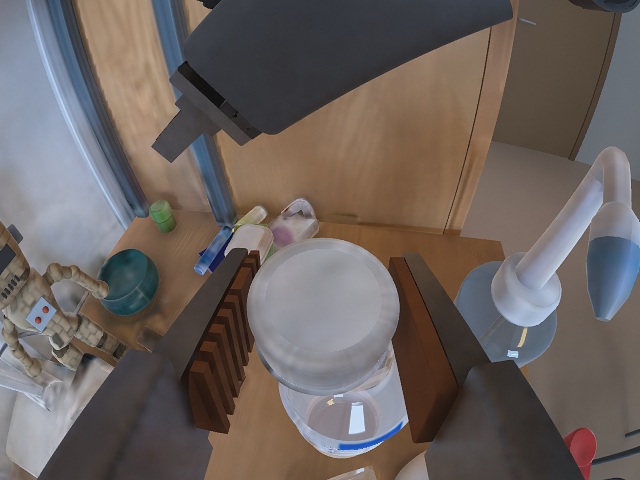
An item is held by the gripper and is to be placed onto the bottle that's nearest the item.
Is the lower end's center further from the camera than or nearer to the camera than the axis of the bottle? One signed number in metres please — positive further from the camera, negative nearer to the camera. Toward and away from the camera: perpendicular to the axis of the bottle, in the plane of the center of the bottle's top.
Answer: -0.0064
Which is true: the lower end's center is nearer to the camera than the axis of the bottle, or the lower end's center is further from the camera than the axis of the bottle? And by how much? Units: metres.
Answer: nearer, 0.0064 m
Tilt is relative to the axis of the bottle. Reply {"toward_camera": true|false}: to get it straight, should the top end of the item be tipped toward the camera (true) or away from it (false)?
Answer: {"toward_camera": false}
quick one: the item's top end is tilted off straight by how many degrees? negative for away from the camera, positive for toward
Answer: +4.3°
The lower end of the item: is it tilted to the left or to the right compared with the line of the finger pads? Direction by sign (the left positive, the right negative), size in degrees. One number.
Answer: 1.0
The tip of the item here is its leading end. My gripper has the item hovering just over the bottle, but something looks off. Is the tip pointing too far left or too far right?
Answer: Too far left.
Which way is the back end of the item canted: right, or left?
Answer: It's canted right.
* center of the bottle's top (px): (357, 343)
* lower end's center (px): (322, 330)
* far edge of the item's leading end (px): (327, 273)
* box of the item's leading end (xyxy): [255, 273, 388, 396]
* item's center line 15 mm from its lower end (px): (323, 301)
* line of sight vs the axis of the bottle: 23.1 degrees
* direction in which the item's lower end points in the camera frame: [-0.01, 0.61, 0.79]
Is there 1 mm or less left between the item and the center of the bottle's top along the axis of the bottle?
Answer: no
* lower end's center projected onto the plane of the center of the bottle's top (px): (324, 361)
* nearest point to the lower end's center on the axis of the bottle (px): (364, 307)
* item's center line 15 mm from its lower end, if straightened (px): (319, 295)
